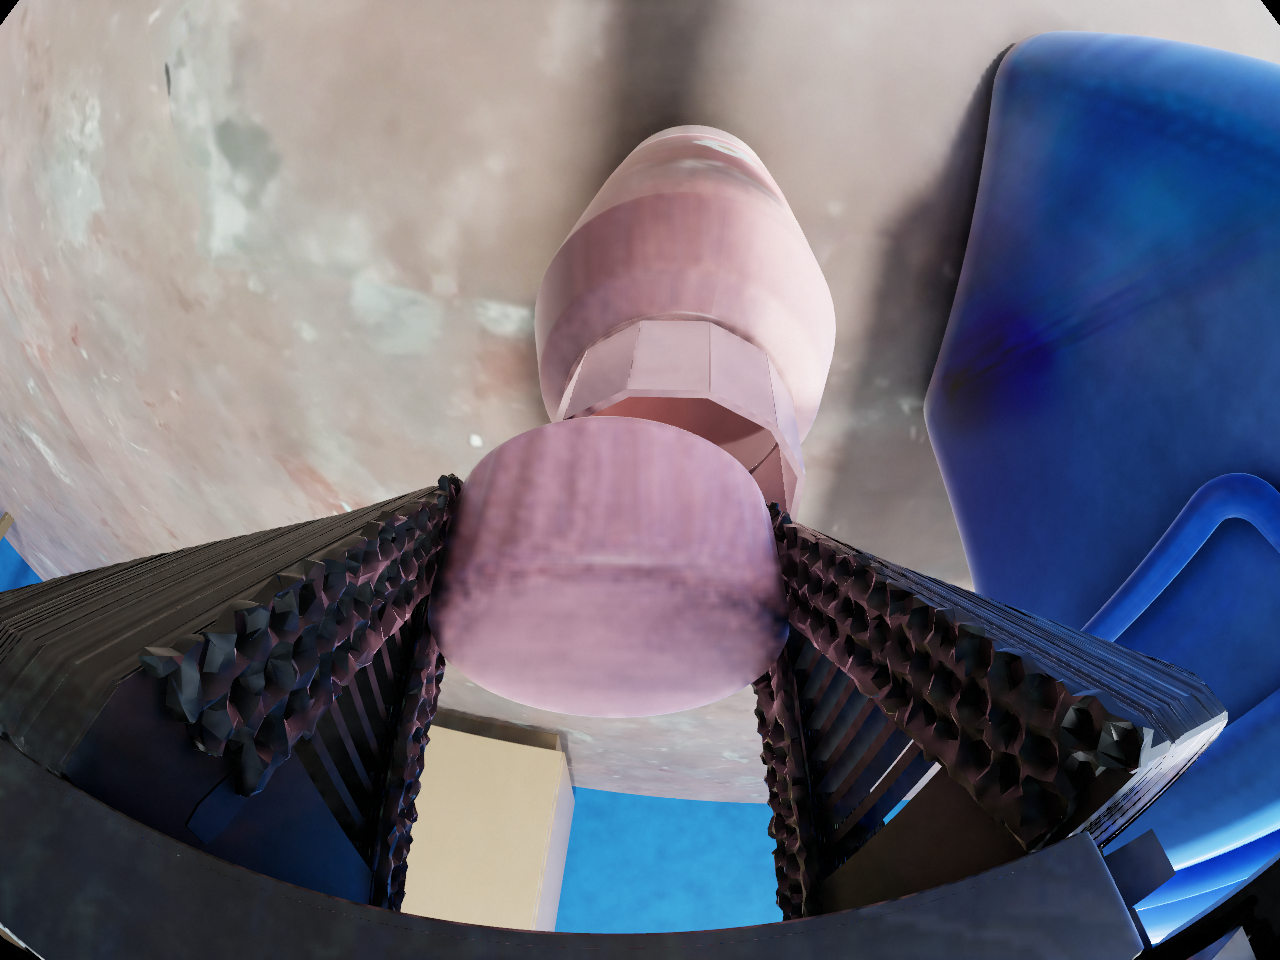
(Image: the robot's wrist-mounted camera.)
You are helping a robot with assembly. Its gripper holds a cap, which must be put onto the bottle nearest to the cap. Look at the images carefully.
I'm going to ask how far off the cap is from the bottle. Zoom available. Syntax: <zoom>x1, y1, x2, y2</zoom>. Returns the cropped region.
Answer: <zoom>300, 270, 940, 910</zoom>
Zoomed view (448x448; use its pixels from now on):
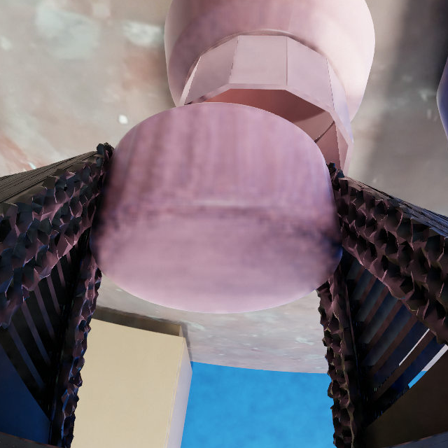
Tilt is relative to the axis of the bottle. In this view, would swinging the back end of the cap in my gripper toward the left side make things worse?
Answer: No
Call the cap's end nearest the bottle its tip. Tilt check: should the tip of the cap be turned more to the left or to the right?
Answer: right
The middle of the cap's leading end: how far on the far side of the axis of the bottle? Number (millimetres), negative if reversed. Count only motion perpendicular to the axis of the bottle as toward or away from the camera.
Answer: 3.1
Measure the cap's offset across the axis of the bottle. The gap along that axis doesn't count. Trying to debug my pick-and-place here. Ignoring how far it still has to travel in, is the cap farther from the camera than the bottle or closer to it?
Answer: Farther
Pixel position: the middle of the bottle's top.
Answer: (259, 159)
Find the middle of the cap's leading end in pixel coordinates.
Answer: (217, 181)
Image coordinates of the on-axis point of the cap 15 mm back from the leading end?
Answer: (216, 233)
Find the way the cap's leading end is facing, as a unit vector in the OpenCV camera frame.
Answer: [-0.01, -0.72, 0.70]
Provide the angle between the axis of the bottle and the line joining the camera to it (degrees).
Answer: 47
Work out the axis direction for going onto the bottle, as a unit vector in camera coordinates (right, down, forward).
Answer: [0.10, -0.70, 0.70]
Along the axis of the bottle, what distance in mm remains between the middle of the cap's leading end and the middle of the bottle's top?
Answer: 6.5 mm
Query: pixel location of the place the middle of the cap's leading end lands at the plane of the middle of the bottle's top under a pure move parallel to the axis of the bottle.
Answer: (221, 162)
